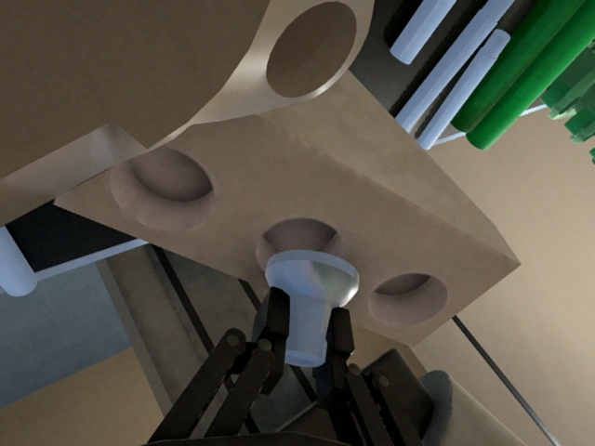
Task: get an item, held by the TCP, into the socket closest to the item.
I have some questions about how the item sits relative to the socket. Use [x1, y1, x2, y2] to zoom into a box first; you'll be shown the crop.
[180, 150, 410, 380]
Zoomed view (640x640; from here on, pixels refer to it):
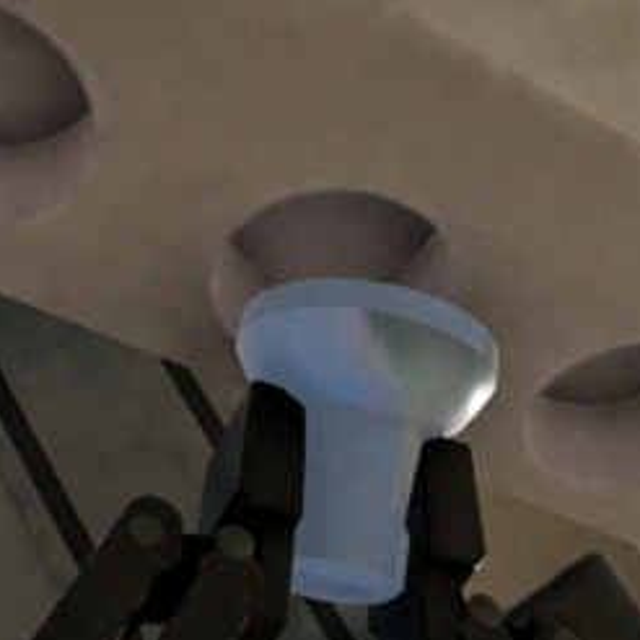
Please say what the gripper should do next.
Swing the item's rear end 12° right and 19° towards the camera, pivoting on its leading end. Shift the item 4.5 mm left. Then guide it straight in.
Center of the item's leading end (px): (368, 342)
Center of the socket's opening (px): (333, 287)
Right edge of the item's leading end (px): (498, 358)
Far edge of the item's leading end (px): (378, 393)
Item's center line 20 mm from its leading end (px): (346, 483)
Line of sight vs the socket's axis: 42°
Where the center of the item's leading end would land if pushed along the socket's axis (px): (364, 286)
